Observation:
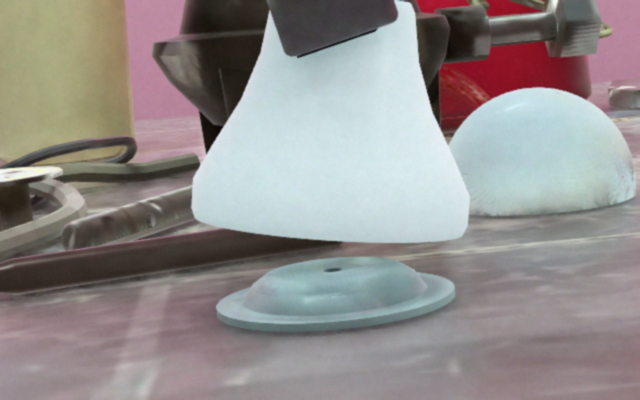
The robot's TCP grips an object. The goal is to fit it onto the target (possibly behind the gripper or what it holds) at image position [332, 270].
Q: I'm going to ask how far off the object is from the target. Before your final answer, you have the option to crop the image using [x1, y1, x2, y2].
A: [170, 0, 560, 390]
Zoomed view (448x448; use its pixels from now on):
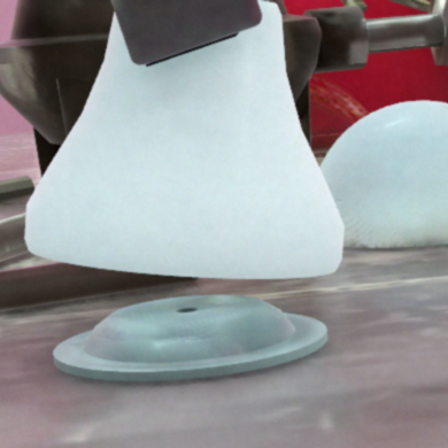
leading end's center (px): (182, 257)
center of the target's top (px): (187, 310)
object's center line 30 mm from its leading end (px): (193, 93)
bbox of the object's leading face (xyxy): [25, 238, 340, 279]
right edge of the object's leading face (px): (339, 267)
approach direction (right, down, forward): [0.09, 0.99, 0.14]
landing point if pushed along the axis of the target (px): (187, 310)
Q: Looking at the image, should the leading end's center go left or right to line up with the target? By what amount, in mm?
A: 0.0 mm
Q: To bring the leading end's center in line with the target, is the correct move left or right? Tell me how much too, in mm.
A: 0.0 mm
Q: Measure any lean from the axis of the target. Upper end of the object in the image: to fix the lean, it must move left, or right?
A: left
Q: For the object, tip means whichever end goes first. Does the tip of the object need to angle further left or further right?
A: Further right
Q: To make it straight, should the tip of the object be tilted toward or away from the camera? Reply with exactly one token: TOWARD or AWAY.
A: AWAY
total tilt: 9°
